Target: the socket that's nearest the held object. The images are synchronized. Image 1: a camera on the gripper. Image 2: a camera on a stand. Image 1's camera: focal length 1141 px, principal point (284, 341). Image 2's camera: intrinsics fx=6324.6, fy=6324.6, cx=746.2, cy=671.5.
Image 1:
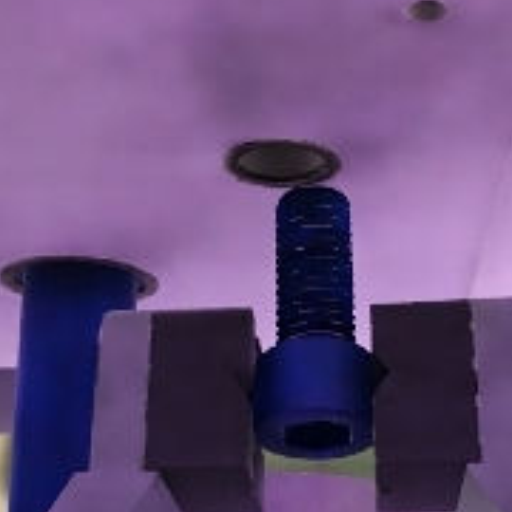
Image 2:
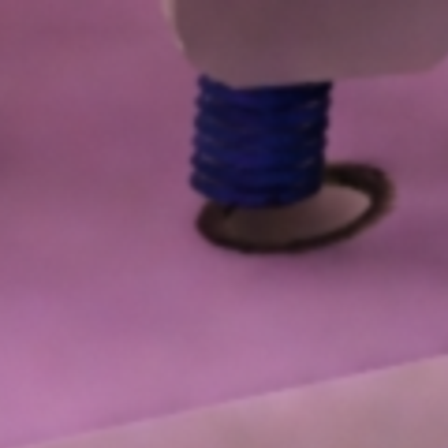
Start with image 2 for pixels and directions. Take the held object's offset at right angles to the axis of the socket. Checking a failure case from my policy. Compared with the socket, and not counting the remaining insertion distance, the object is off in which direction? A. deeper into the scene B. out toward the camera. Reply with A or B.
B
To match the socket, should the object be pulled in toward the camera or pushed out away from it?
Pushed out
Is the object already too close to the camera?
Yes
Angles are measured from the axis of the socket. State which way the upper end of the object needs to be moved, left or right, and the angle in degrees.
Left, 14 degrees
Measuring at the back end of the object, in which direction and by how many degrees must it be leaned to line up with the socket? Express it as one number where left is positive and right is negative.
+14°
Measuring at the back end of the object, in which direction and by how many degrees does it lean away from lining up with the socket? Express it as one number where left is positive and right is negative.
-14°
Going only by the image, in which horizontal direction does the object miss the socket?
Leftward
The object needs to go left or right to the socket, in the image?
Right
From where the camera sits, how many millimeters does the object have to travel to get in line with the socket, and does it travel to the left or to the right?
2.2 mm, to the right
